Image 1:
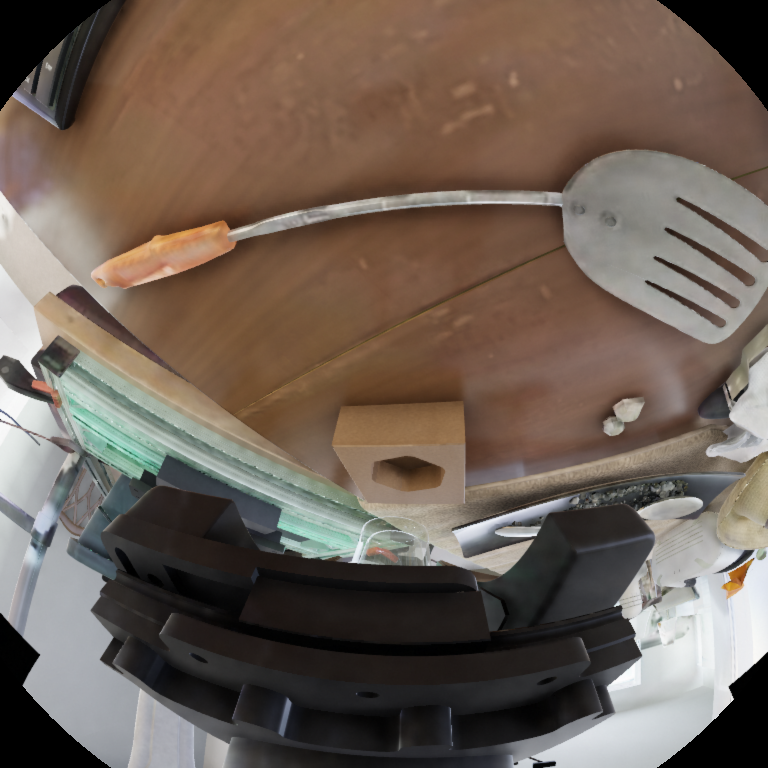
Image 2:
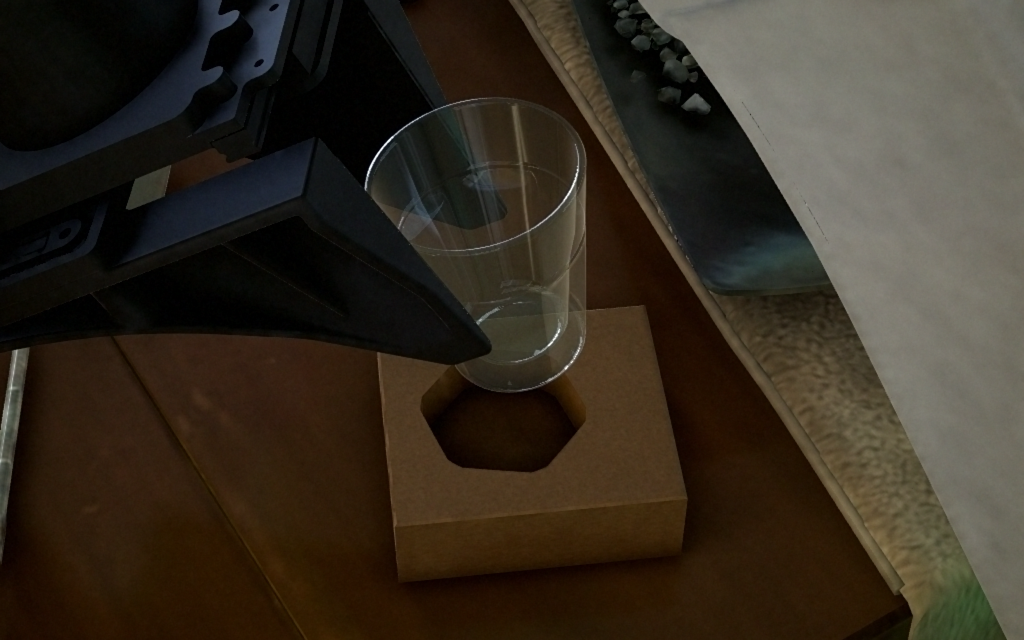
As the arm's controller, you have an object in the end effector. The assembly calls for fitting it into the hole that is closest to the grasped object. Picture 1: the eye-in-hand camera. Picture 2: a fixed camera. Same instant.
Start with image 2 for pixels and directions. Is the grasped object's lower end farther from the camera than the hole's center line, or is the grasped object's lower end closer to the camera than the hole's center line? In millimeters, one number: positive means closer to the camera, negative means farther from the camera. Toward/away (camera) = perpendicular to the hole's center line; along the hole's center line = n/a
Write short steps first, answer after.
Image 2: leading end at (519, 342), hole at (503, 408)
Image 1: leading end at (395, 530), hole at (407, 475)
Let g be the gap along the axis, d the offset away from image 2's camera, and s the offset to the right in image 2
s ≈ 4.2 mm
In image 2 it looks 17.3 mm out along the axis: 0.62 g + 0.78 d = 17.3
In image 1 it looks 31.3 mm out along the axis: 0.89 g - 0.03 d + 0.45 s = 31.3
Solving: g = 32.9 mm, d = -4.0 mm
=> 4.0
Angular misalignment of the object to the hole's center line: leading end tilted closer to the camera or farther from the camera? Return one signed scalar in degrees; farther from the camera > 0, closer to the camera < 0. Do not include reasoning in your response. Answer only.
-1
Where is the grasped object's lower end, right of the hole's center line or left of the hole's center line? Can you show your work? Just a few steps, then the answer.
Leading end at (519, 342), hole at (503, 408)
Gap along the axis ≈ 32.8 mm
Pushed straight in, it lands at (518, 419)
Its miss has a component of 15.2 px right
Scale that way ≈ 3.64 px/mm
Offset = 15.2 / 3.64 = 4.2 mm
=> Right
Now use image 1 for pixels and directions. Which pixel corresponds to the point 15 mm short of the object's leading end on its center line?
(392, 555)
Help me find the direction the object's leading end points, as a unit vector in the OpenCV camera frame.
[0.11, -0.60, 0.80]
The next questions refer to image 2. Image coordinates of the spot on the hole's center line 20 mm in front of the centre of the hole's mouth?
(503, 362)
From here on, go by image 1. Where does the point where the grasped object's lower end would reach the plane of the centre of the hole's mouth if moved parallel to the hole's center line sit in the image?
(400, 478)
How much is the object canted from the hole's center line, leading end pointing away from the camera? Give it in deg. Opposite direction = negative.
10
